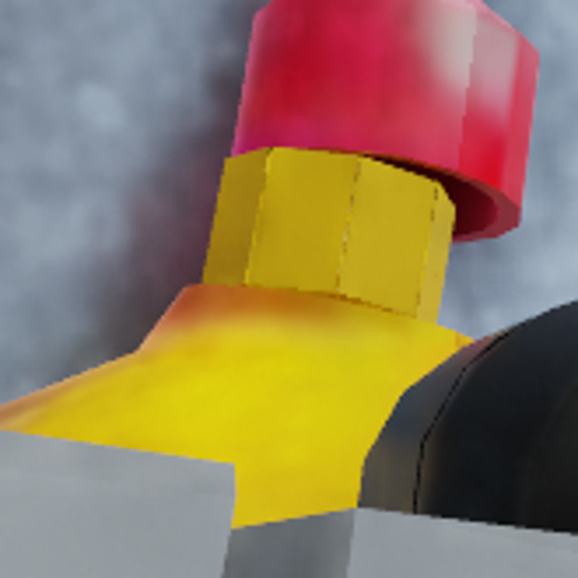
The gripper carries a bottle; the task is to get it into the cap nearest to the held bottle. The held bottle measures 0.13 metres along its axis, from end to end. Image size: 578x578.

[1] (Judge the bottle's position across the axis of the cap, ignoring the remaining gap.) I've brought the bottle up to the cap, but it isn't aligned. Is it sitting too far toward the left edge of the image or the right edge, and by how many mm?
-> The left edge, 2.4 mm
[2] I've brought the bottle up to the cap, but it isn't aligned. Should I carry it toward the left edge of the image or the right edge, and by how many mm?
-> The right edge, 2.4 mm
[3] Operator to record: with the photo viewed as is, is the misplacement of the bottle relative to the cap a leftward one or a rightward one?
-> Leftward
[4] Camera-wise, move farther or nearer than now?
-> Farther
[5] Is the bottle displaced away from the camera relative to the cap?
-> No
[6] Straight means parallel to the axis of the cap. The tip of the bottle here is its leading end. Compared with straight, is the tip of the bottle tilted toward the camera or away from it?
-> The tip is tilted 3° toward the camera.
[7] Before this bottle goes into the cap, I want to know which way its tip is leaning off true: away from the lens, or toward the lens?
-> Toward the lens
